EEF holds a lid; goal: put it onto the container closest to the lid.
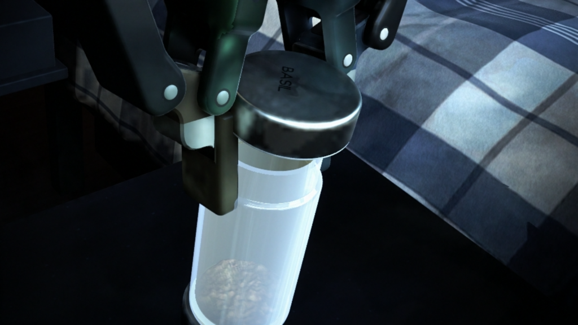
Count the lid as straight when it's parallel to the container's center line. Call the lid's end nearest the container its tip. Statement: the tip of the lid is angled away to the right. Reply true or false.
false

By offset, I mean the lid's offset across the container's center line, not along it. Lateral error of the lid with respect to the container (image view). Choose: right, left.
Right

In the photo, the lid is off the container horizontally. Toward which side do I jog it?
The left side

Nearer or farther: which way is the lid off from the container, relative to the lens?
Nearer

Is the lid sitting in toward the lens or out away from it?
in
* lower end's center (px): [287, 118]
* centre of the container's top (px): [269, 139]
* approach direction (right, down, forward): [-0.16, 0.79, 0.59]
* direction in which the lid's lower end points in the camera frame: [-0.20, 0.77, 0.61]
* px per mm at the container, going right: 2.9
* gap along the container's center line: 10.9 mm
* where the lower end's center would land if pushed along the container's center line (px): [282, 145]
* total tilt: 2°
